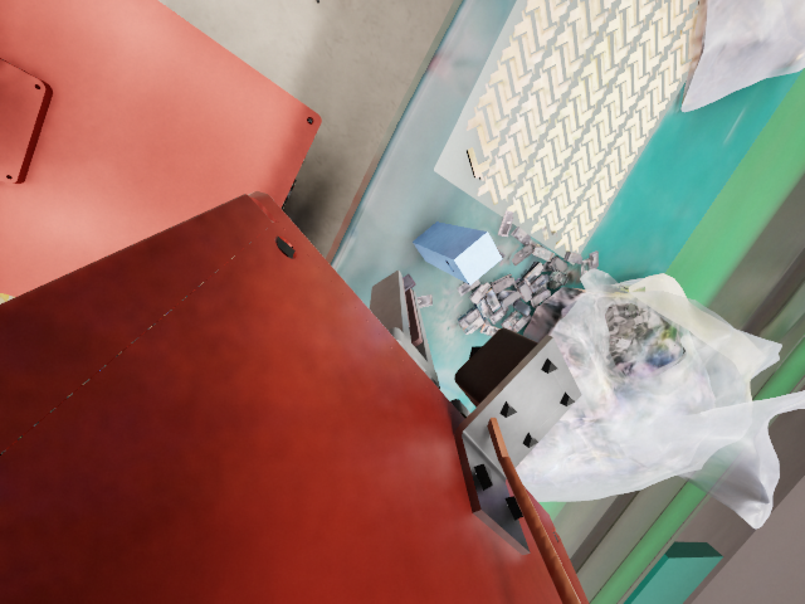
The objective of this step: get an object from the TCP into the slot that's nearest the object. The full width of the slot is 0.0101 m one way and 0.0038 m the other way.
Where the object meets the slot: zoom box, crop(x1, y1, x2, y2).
crop(350, 190, 480, 320)
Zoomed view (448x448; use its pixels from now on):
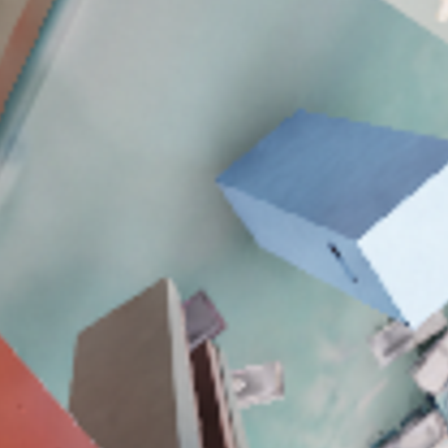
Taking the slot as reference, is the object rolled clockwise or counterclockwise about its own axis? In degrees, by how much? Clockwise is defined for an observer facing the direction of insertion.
Hard to tell from this view: somewhere between 47° clockwise and 5° clockwise. A closer look or another angle would help.
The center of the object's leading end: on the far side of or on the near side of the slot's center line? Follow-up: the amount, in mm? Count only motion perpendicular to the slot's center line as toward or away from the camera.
Can't tell exactly from this view: somewhere between 9.0 mm to the near side and 6.0 mm to the far side. A closer look or another angle would help.
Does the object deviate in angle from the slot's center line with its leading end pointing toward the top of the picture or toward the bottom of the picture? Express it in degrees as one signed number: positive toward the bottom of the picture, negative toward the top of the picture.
1
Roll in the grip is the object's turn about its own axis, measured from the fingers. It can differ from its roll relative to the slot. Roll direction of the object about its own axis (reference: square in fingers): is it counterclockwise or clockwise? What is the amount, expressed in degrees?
Hard to tell from this view: probably between 33° clockwise and 8° counterclockwise. A closer look or another angle would help.
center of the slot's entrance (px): (342, 262)
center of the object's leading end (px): (215, 307)
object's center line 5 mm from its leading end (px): (194, 324)
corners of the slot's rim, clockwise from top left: (324, 239), (333, 243), (359, 284), (350, 280)
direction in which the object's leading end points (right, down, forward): [0.78, -0.62, 0.00]
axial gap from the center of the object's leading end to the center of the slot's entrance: 23.9 mm
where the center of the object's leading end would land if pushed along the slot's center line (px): (314, 225)
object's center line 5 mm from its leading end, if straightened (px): (195, 325)
